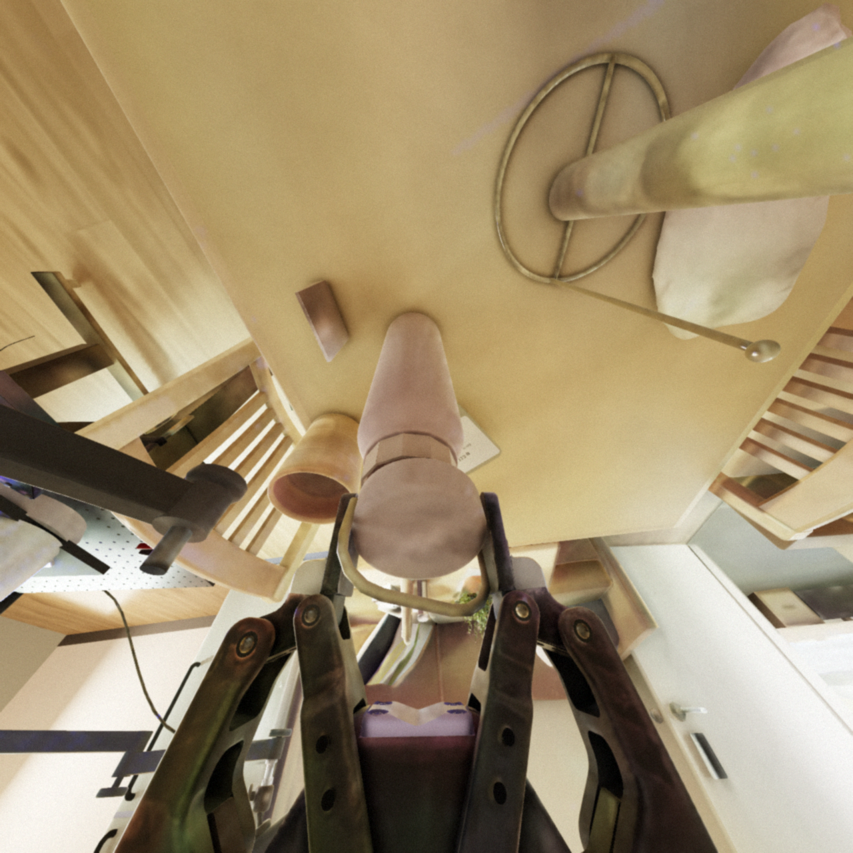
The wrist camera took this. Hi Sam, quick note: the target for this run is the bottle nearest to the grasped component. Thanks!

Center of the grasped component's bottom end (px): (419, 507)
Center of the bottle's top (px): (410, 492)
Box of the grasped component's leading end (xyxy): [357, 457, 479, 547]
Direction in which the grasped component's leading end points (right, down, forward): [-0.02, -0.47, 0.88]
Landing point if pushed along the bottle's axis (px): (419, 488)

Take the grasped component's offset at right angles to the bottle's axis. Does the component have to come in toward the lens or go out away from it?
out

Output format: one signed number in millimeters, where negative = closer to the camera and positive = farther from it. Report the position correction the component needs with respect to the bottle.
2.8

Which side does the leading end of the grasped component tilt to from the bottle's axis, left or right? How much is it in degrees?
Right, 1°

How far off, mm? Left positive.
-4.7 mm

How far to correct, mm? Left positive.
4.7 mm

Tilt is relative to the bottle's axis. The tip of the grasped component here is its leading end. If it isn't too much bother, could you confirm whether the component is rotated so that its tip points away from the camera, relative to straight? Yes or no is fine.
Yes

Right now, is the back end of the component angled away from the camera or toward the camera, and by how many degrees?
Toward the camera, 9 degrees
